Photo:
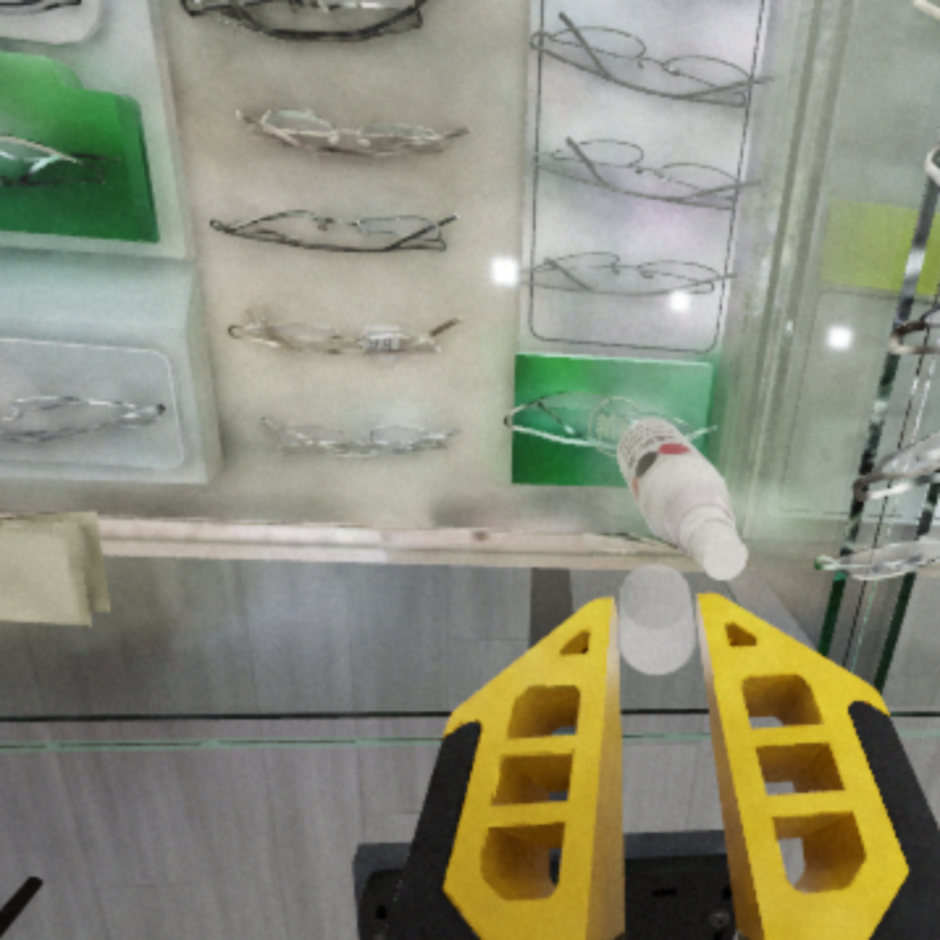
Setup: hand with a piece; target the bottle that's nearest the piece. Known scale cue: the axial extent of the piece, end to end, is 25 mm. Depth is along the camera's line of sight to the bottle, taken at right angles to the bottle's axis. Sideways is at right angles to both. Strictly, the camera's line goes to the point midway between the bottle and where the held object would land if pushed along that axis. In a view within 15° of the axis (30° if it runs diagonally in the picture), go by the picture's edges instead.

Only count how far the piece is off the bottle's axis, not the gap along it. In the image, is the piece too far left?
Yes
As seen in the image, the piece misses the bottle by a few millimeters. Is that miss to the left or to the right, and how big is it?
To the left, 19 mm
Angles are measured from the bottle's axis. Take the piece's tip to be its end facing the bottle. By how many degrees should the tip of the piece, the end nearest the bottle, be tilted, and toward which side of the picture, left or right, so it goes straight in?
5° to the left
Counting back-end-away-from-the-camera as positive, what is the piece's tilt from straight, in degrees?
-10 degrees
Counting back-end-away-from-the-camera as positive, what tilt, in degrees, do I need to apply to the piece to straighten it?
10 degrees
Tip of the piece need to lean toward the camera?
Yes
